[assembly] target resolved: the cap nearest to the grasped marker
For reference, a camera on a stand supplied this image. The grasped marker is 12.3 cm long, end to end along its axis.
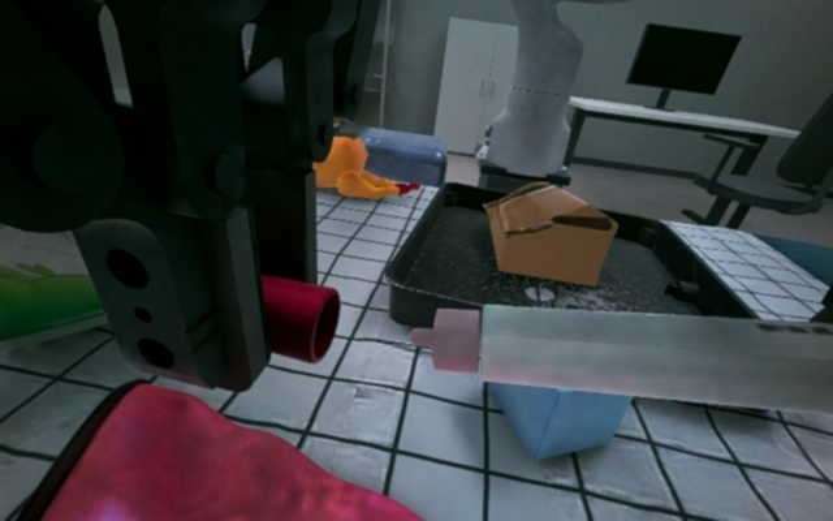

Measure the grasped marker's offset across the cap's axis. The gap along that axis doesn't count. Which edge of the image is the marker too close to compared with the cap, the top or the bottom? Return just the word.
top
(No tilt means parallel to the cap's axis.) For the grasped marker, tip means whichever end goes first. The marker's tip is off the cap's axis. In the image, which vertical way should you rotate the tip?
Up
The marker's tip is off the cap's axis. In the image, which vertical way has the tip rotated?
Down
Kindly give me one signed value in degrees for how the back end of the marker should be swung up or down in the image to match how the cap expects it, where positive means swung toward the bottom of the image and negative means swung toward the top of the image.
+8°
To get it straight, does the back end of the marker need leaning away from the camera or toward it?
Away from the camera
